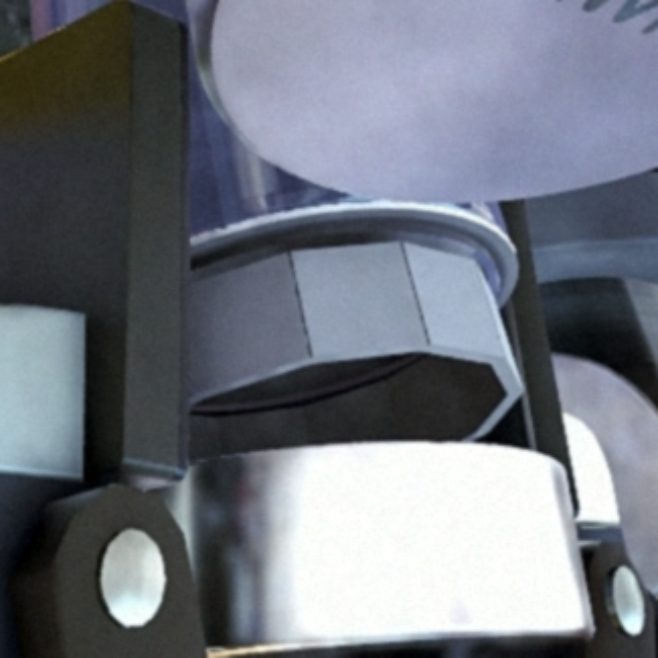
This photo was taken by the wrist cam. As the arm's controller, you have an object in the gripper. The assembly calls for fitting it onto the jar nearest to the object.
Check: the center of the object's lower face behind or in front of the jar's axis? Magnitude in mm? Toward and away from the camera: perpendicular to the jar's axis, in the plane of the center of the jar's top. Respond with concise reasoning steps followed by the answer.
Leading end at (310, 499), jar at (317, 438)
Gap along the axis ≈ 4.7 mm
Pushed straight on, it lands at (299, 443)
Its miss has a component of 1.4 px away from the viewer
Scale that way ≈ 3.68 px/mm
Offset = 1.4 / 3.68 = 0.4 mm
So: Behind, 0.4 mm

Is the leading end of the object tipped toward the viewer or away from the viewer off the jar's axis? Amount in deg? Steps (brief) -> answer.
If it were straight, the object would be seen about 75° from end-on
It's seen about 81° from end-on
Its rear end leans 81 - 75 = 6° away from the viewer, so its leading end points toward the viewer
So: Toward, 6 degrees

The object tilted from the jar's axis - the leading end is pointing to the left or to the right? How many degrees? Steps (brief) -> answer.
Leading end at (310, 499)
10 mm back along its center line: (320, 634)
If it were straight, that would be at (336, 629)
The difference has a component of 16.2 px to the left
At about 12.47 px/mm, that's 16.2 / 12.47 = 1.3 mm
Its rear end leans asin(1.3 / 10) = 7° that way, so its leading end points to the right
So: Right, 7 degrees
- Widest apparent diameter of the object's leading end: 515 px
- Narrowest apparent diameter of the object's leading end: 93 px
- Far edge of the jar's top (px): (328, 498)
